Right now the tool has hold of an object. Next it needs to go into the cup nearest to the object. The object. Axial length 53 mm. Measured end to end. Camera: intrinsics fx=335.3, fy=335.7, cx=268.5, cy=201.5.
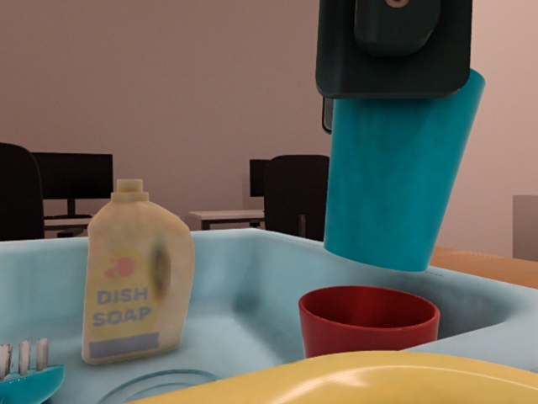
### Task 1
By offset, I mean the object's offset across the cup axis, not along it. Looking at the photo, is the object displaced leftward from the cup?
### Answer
No

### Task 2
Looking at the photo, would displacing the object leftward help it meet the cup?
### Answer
Yes

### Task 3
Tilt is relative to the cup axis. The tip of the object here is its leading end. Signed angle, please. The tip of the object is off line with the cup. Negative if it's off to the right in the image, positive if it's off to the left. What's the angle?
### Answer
10°
